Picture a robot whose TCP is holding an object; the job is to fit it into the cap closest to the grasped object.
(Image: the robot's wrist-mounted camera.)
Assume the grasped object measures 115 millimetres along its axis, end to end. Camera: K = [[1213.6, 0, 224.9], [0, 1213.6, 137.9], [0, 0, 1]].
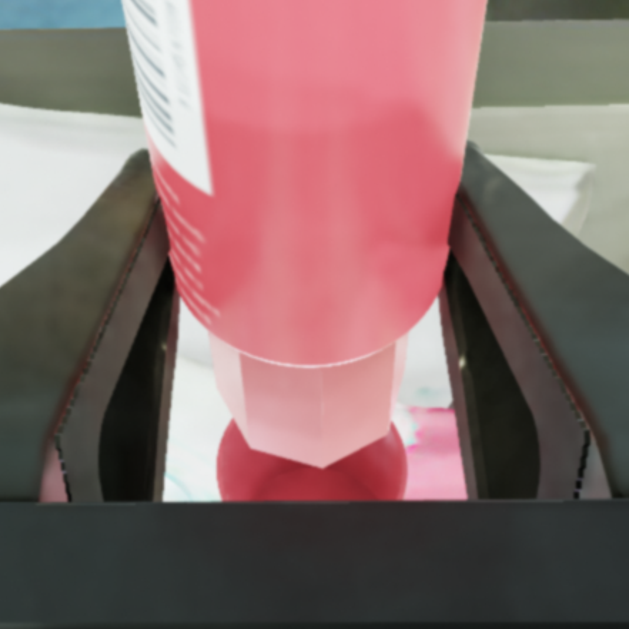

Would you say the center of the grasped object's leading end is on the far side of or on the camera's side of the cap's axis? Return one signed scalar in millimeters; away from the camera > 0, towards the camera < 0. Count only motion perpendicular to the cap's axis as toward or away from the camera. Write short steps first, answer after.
Leading end at (310, 379), cap at (311, 464)
Gap along the axis ≈ 37.7 mm
Pushed straight in, it lands at (315, 481)
Its miss has a component of 17.4 px towards the camera
Scale that way ≈ 5.4 px/mm
Offset = 17.4 / 5.4 = 3.2 mm
Answer: -3.2
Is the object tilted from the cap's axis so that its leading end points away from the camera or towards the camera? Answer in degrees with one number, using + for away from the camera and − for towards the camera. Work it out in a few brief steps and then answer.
Leading end at (310, 379)
50 mm back along its center line: (306, 182)
If it were straight, that would be at (301, 179)
The difference has a component of 2.5 px towards the camera
At about 6.7 px/mm, that's 2.5 / 6.7 = 0.4 mm
Its back end leans asin(0.4 / 50) = 0° that way
Answer: 0
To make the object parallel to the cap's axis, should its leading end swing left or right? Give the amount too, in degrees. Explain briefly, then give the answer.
Leading end at (310, 379)
50 mm back along its center line: (306, 182)
If it were straight, that would be at (301, 179)
The difference has a component of 5.1 px right
At about 8.4 px/mm, that's 5.1 / 8.4 = 0.6 mm
Its back end leans asin(0.6 / 50) = 1° that way, so its leading end points left
Answer: 1 deg right
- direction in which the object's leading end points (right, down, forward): [0.06, 0.62, 0.78]
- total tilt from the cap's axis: 1 deg
